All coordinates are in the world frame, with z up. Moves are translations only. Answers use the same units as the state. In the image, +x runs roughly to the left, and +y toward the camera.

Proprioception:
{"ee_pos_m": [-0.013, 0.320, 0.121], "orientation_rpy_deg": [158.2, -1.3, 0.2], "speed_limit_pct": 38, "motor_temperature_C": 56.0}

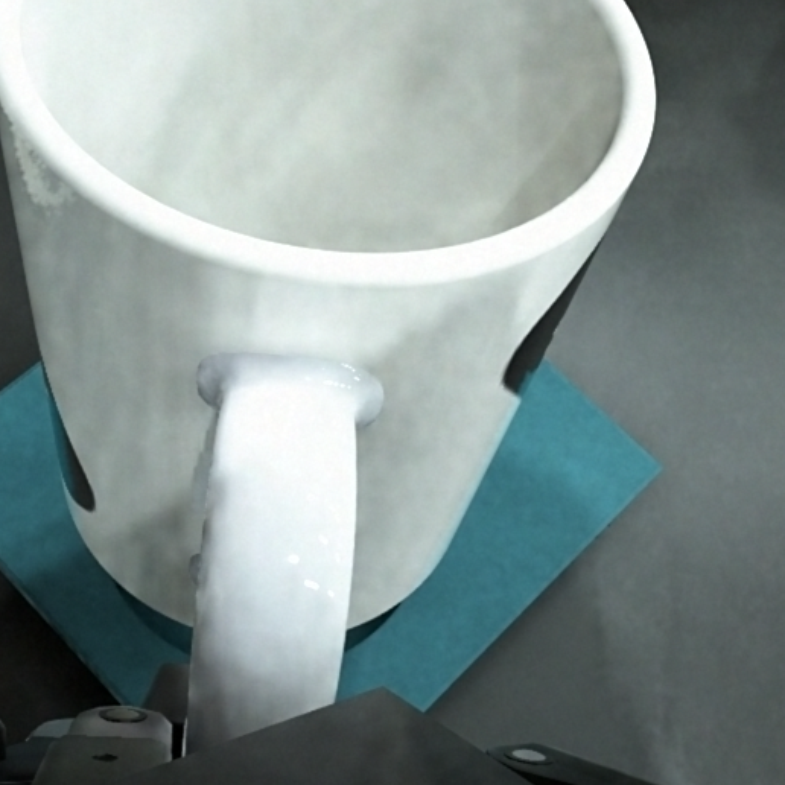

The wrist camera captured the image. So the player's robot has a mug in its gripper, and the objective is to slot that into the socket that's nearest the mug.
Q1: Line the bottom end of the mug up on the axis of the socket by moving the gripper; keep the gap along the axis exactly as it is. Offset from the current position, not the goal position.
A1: [-0.001, -0.007, 0.000]
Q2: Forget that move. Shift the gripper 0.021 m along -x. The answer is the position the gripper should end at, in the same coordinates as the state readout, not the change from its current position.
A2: [-0.034, 0.320, 0.121]
